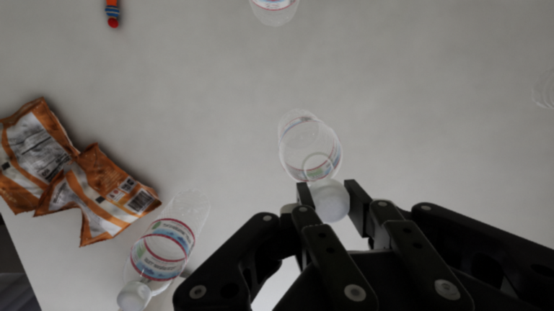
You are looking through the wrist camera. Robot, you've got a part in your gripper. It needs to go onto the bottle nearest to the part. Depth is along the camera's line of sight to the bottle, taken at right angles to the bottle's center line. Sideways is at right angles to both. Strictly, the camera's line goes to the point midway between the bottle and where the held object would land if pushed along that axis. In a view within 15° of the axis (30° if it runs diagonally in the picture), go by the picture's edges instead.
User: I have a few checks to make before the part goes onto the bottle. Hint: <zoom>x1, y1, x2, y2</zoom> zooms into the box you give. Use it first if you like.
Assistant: <zoom>290, 140, 390, 240</zoom>
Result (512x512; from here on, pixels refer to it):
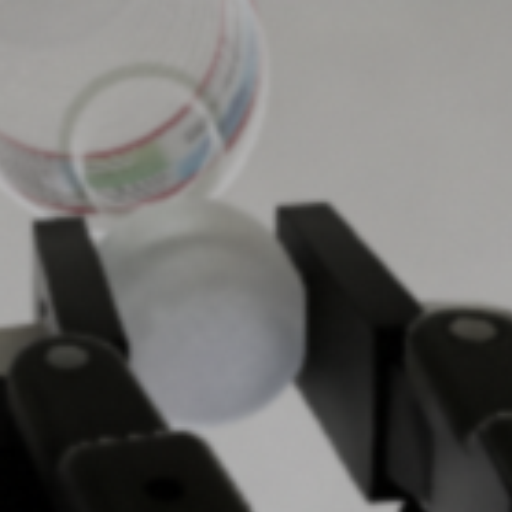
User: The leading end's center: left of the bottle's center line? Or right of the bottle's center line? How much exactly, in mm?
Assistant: Left, 4.1 mm
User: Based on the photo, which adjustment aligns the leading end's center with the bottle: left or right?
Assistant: Right
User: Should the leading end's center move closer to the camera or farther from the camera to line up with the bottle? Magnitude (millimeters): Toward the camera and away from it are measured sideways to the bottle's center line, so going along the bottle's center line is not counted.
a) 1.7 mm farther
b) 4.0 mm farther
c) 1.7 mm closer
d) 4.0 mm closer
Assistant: d
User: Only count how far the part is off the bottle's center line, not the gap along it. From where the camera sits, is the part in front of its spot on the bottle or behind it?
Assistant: behind
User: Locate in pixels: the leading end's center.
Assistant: (184, 296)
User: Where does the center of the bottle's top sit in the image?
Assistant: (154, 167)
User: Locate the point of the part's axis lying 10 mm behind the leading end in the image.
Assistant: (201, 330)
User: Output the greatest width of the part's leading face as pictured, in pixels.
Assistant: 216 px
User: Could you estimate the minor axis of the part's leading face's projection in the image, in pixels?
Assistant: 194 px
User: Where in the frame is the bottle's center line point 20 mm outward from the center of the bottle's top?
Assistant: (180, 219)
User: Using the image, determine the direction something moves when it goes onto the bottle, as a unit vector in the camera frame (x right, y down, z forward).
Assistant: [-0.02, -0.30, 0.95]
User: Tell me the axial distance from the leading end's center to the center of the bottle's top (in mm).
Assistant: 32.9 mm
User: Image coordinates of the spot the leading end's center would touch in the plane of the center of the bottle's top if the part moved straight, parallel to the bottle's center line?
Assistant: (140, 199)
